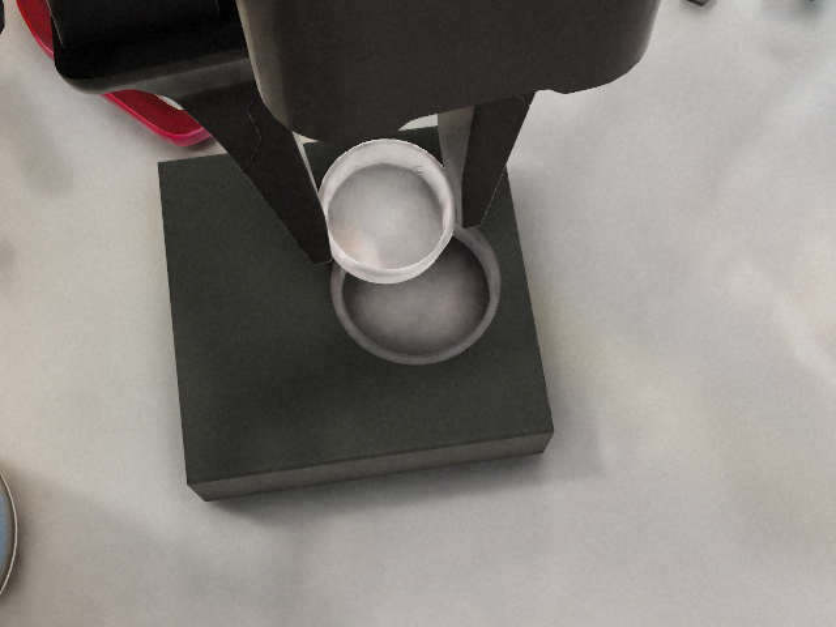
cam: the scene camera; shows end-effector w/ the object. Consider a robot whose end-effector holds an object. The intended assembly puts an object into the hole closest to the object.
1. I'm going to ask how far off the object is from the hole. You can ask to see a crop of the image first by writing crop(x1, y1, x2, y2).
crop(210, 0, 660, 450)
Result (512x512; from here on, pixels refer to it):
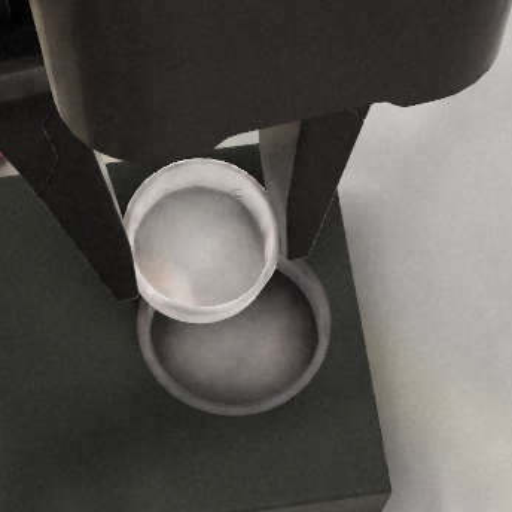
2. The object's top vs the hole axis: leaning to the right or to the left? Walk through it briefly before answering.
Leading end at (198, 252)
10 mm back along its center line: (201, 241)
If it were straight, that would be at (197, 232)
The difference has a component of 3.0 px to the right
At about 5.55 px/mm, that's 3.0 / 5.55 = 0.5 mm
Its top leans asin(0.5 / 10) = 3° that way, so its leading end points to the left
=> right
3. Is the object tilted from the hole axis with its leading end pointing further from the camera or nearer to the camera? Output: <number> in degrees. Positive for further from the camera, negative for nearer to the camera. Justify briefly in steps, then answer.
Leading end at (198, 252)
10 mm back along its center line: (201, 241)
If it were straight, that would be at (197, 232)
The difference has a component of 8.6 px nearer to the camera
At about 5.16 px/mm, that's 8.6 / 5.16 = 1.7 mm
Its top leans asin(1.7 / 10) = 10° that way, so its leading end points further from the camera
=> 10
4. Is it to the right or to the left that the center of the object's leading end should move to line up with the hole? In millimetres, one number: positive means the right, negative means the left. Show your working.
Leading end at (198, 252), hole at (234, 322)
Gap along the axis ≈ 6.9 mm
Pushed straight in, it lands at (199, 265)
Its miss has a component of 32.6 px to the left
Scale that way ≈ 5.25 px/mm
Offset = 32.6 / 5.25 = 6.2 mm
=> 6.2
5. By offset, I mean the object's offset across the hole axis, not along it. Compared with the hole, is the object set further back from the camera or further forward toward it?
Further back
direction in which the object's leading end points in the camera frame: [-0.06, 0.13, 0.99]
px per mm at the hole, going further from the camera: 5.0
